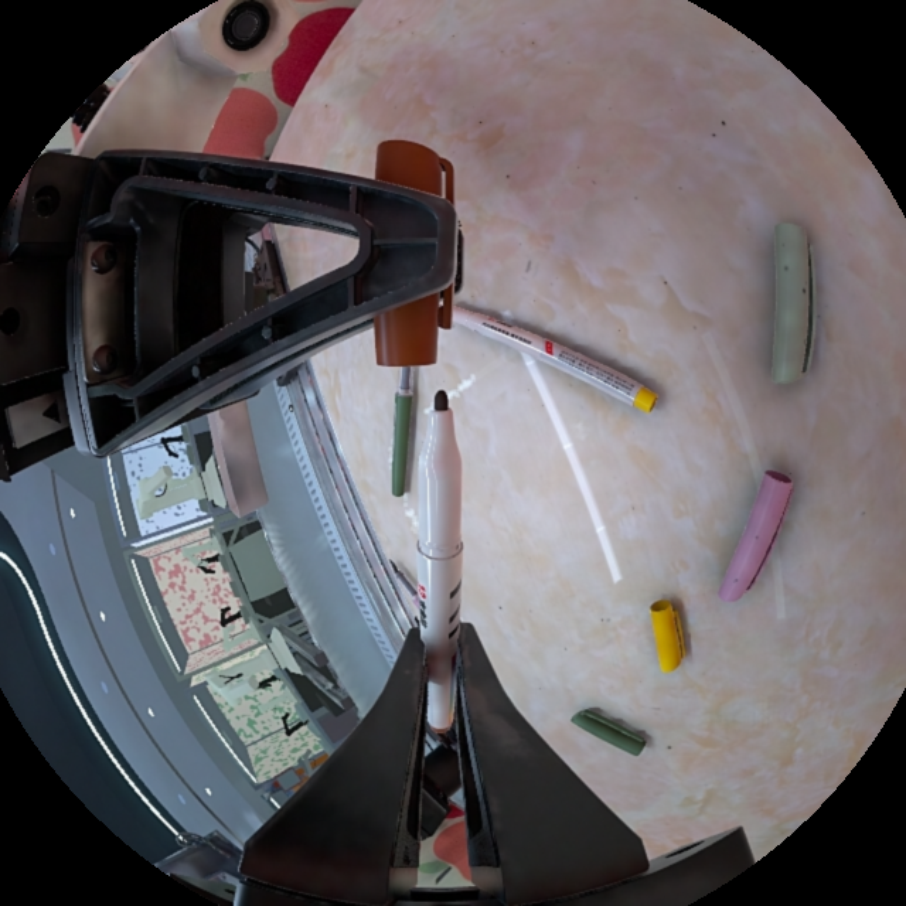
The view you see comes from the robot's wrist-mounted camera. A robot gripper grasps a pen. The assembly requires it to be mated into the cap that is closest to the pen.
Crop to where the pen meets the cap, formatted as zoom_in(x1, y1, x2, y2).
zoom_in(310, 300, 550, 540)
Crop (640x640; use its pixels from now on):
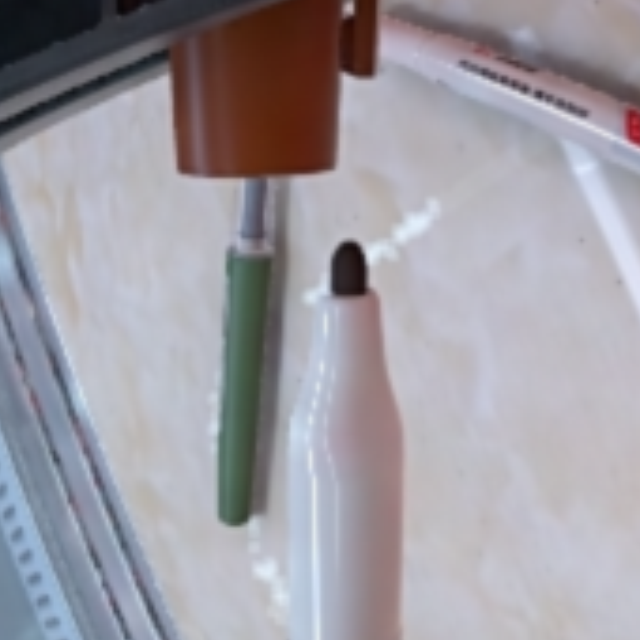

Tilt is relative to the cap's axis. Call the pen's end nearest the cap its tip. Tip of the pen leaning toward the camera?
Yes

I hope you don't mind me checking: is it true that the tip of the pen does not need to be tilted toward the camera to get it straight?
Yes

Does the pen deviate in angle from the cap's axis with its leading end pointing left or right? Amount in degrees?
0°

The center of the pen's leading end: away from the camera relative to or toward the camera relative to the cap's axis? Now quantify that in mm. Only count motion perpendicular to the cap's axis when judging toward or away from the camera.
Unclear from this view: probably between 10 mm toward and 0 mm. I'd look again from closer, or from another side.
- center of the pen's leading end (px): (349, 240)
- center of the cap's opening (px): (257, 170)
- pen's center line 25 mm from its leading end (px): (345, 572)
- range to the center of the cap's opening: 6.3 cm
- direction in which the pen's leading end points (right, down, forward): [0.02, -0.91, -0.41]
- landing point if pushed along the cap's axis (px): (349, 174)
